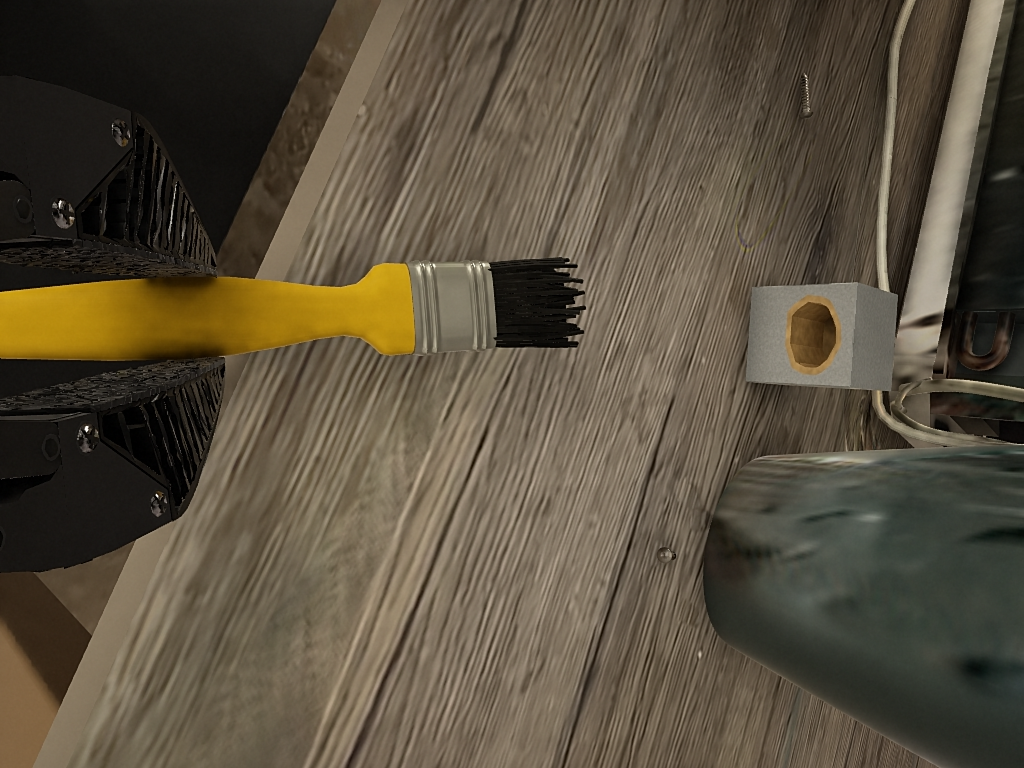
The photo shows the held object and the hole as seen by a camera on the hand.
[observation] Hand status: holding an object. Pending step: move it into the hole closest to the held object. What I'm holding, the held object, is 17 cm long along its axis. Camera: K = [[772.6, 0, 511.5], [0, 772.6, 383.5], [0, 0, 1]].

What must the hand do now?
Swing the object's back end 10° up in the image and 10° towards the camera, pivoting on its leading end. Move the object 3.7 mm up in the image and 4.4 mm away from the camera. Then guide it straight in.
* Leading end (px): [571, 301]
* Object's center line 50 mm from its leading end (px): [429, 307]
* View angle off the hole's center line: 26°
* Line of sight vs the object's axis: 54°
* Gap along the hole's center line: 172.9 mm
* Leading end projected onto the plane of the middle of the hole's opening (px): [820, 343]
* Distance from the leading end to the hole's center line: 5.8 mm
